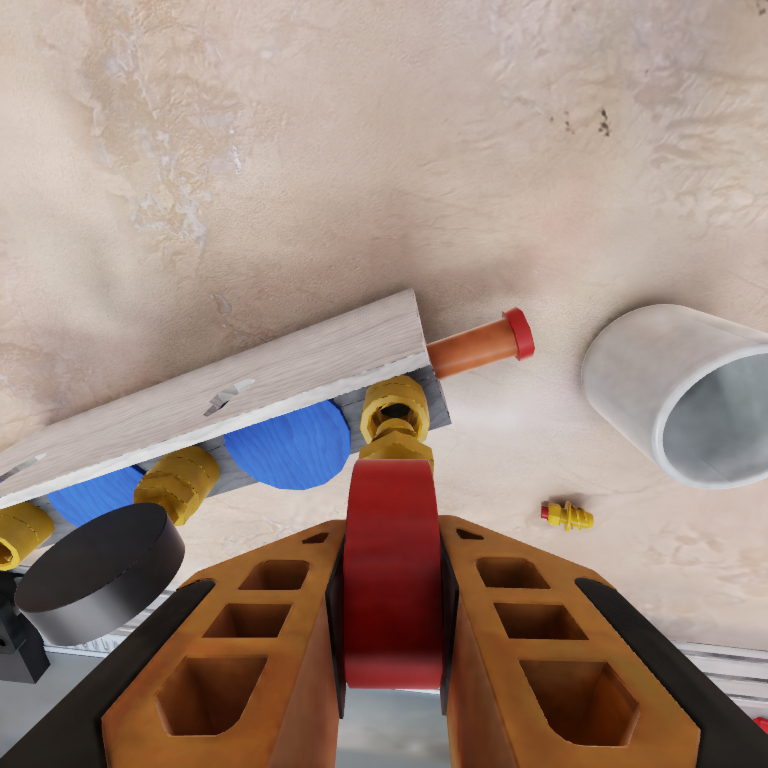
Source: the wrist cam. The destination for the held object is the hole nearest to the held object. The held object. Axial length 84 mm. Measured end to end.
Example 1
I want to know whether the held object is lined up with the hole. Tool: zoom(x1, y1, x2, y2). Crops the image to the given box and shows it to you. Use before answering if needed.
zoom(260, 360, 470, 570)
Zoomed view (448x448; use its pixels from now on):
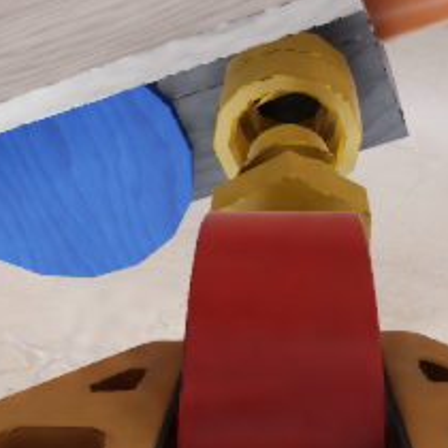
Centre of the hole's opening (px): [287, 141]
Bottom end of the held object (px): [288, 155]
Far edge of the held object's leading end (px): [288, 188]
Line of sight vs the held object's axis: 31 degrees
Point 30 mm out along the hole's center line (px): [285, 237]
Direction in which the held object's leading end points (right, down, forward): [0.02, -0.39, 0.92]
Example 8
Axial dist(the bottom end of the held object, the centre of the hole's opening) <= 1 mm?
No
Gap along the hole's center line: 9.6 mm
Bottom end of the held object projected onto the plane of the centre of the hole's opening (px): [289, 129]
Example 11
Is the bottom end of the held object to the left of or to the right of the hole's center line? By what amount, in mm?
Right, 0.3 mm
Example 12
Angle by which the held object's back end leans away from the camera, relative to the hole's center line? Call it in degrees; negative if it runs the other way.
-1
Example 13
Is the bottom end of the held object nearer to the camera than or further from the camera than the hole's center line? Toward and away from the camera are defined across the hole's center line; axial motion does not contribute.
Nearer
